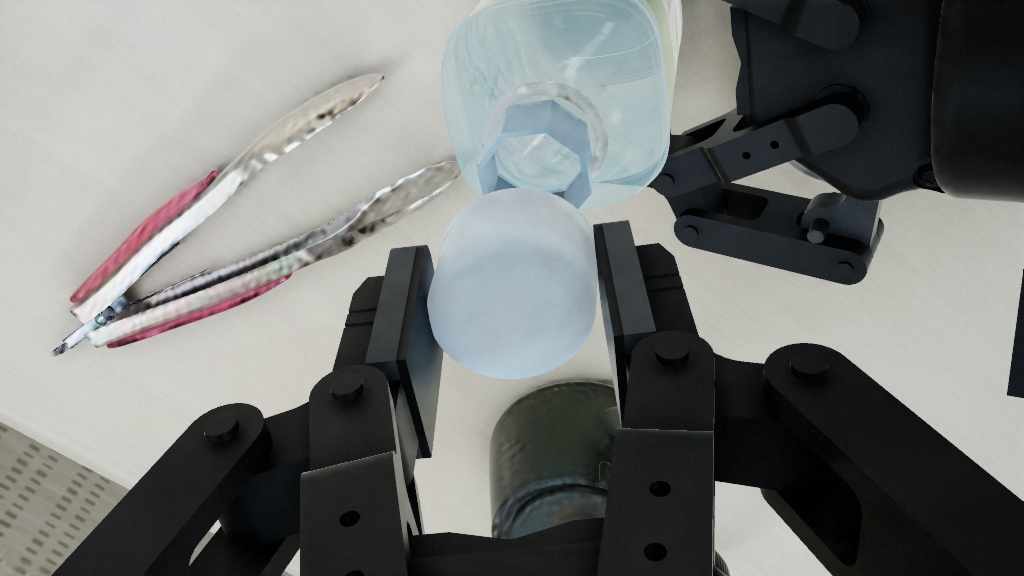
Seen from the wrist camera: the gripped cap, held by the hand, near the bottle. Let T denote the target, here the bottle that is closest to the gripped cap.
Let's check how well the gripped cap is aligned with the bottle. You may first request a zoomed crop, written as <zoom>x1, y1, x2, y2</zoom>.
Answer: <zoom>310, 50, 630, 370</zoom>
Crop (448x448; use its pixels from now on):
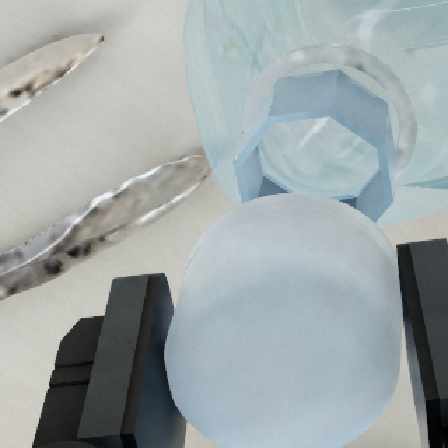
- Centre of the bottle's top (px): (314, 182)
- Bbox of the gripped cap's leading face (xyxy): [182, 191, 404, 382]
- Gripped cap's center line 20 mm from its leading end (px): (294, 369)
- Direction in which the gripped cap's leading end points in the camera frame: [0.00, -0.54, 0.84]
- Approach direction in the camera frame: [0.10, -0.55, 0.83]
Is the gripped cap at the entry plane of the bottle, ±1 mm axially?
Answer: No
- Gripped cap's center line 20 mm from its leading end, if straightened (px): (278, 371)
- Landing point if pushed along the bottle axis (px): (312, 183)
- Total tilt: 6.0°
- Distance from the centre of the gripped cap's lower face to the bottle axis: 0.3 mm
